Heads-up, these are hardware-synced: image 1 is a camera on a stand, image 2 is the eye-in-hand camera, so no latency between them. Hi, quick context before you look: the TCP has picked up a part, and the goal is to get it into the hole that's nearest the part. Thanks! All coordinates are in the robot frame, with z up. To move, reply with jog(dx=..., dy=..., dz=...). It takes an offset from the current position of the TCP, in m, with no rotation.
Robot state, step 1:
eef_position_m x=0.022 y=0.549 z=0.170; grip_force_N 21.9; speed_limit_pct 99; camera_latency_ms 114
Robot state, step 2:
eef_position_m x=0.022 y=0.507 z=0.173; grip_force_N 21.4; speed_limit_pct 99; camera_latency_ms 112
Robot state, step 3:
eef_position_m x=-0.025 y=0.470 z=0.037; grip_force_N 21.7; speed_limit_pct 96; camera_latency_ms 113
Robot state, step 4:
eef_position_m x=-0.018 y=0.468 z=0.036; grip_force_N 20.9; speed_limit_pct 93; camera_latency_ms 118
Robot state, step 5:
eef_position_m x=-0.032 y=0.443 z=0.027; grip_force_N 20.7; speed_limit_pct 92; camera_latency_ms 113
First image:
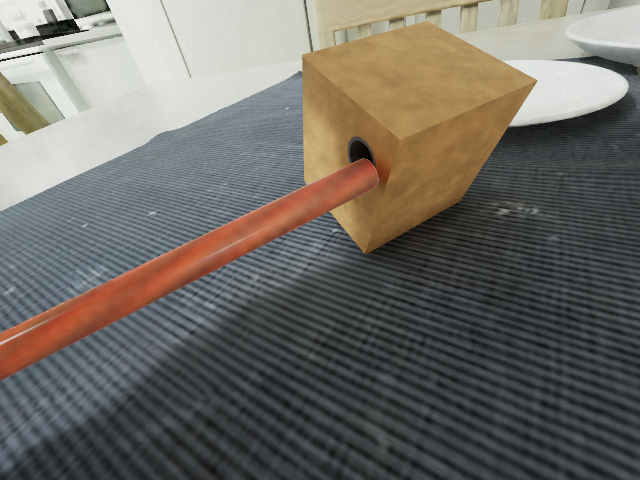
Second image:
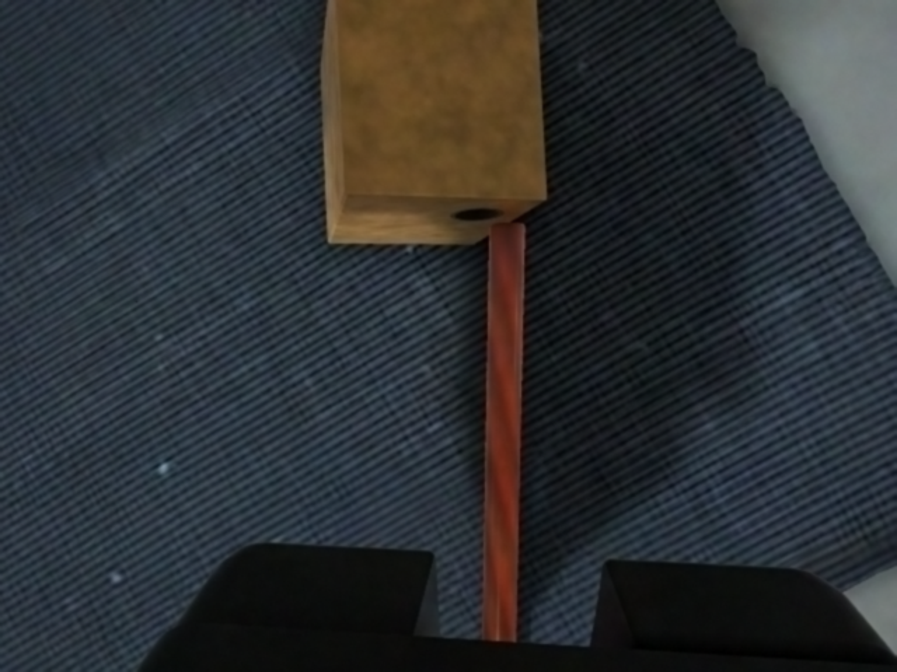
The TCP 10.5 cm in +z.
jog(dx=0.000, dy=0.000, dz=0.105)

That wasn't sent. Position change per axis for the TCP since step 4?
x=-0.014 y=-0.025 z=-0.009

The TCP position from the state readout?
x=-0.032 y=0.443 z=0.027
